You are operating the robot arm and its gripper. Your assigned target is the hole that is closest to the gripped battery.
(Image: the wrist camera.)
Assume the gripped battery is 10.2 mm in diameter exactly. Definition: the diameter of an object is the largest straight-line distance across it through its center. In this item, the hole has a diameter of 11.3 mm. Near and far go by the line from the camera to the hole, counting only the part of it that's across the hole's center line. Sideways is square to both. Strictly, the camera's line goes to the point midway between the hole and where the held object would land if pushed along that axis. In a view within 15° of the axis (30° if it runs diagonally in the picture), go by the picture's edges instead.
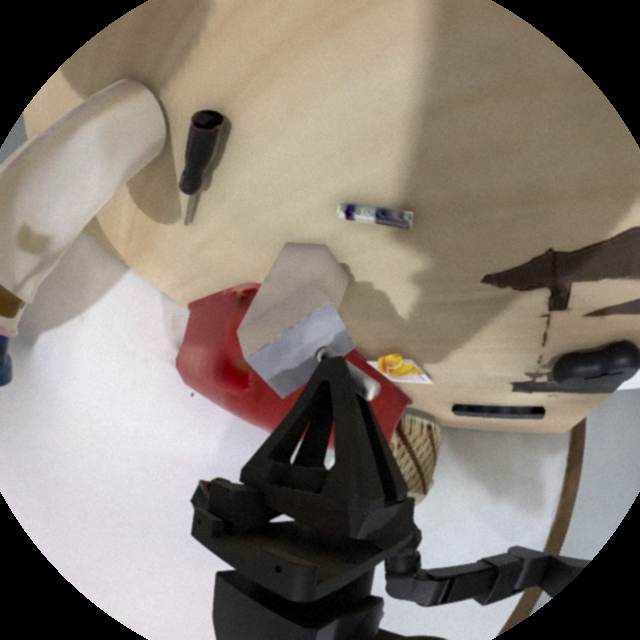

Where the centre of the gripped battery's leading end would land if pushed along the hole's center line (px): (322,353)
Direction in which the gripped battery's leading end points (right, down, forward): [-0.55, -0.34, 0.76]
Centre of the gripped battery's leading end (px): (323,353)
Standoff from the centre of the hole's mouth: 0 mm
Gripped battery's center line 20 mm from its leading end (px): (343,369)
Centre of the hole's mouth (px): (323,354)
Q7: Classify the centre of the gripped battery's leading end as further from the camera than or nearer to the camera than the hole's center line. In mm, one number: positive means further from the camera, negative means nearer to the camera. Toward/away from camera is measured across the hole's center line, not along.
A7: 0
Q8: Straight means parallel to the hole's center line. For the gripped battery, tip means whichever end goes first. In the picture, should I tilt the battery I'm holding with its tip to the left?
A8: No
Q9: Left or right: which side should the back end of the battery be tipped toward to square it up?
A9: Left
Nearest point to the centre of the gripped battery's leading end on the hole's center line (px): (323,354)
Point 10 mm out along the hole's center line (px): (330,363)
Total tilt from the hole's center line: 10 degrees
